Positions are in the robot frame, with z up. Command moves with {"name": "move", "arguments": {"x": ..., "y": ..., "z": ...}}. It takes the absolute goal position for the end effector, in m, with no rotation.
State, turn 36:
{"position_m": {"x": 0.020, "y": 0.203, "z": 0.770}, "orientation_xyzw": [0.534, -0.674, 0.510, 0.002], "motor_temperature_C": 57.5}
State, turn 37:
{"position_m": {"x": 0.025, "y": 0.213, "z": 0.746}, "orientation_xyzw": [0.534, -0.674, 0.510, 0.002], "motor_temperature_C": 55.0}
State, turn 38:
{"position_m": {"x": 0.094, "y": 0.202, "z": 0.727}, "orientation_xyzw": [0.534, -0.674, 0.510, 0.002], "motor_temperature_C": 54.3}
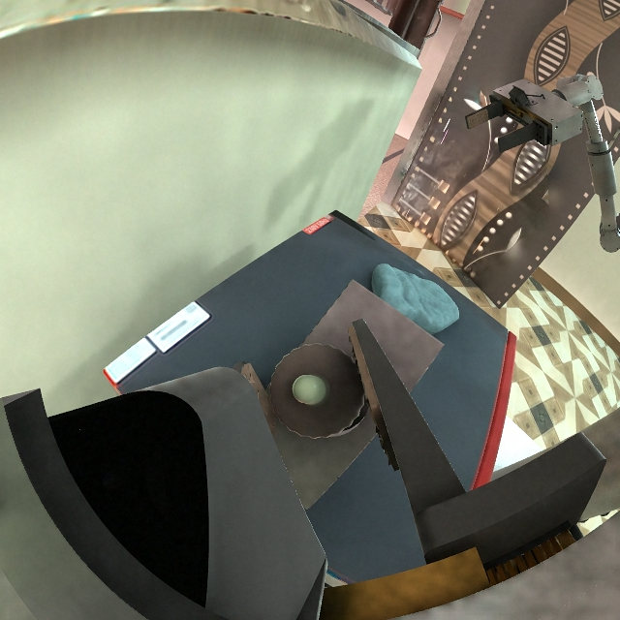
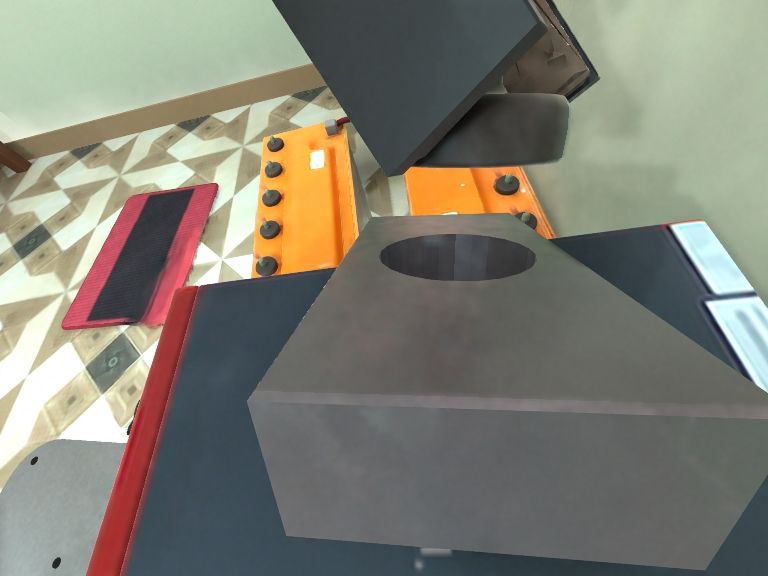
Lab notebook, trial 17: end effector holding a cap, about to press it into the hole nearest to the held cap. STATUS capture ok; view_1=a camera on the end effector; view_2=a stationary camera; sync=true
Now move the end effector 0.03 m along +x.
{"name": "move", "arguments": {"x": 0.124, "y": 0.202, "z": 0.727}}
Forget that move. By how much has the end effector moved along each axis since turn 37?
{"x": 0.069, "y": -0.011, "z": -0.019}
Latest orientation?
[0.534, -0.674, 0.510, 0.002]
